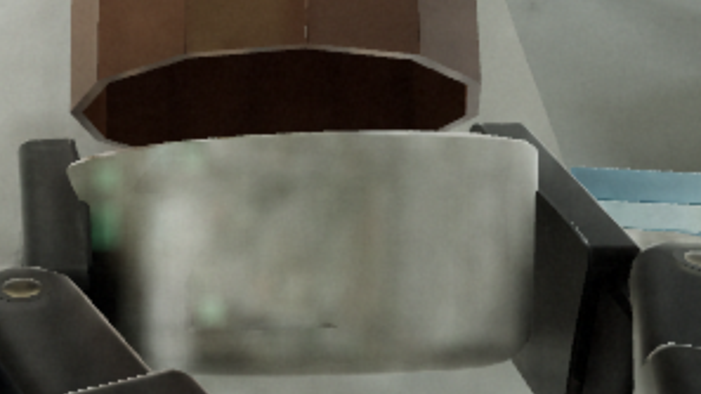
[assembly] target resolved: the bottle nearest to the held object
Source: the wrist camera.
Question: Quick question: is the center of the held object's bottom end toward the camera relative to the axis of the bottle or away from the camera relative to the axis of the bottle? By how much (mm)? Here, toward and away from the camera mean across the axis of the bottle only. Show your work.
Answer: Leading end at (294, 161), bottle at (272, 115)
Gap along the axis ≈ 5.1 mm
Pushed straight on, it lands at (293, 120)
Its miss has a component of 5.5 px away from the camera
Scale that way ≈ 2.37 px/mm
Offset = 5.5 / 2.37 = 2.3 mm
Answer: Away, 2.3 mm

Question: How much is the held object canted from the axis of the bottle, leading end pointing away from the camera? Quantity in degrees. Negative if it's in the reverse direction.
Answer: -8

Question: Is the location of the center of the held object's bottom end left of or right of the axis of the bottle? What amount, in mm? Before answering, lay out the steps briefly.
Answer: Leading end at (294, 161), bottle at (272, 115)
Gap along the axis ≈ 5.1 mm
Pushed straight on, it lands at (293, 120)
Its miss has a component of 21.5 px right
Scale that way ≈ 8.55 px/mm
Offset = 21.5 / 8.55 = 2.5 mm
Answer: Right, 2.5 mm
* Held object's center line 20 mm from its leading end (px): (300, 330)
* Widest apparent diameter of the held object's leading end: 470 px
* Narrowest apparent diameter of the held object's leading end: 50 px
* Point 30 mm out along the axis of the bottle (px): (277, 370)
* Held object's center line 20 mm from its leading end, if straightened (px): (299, 329)
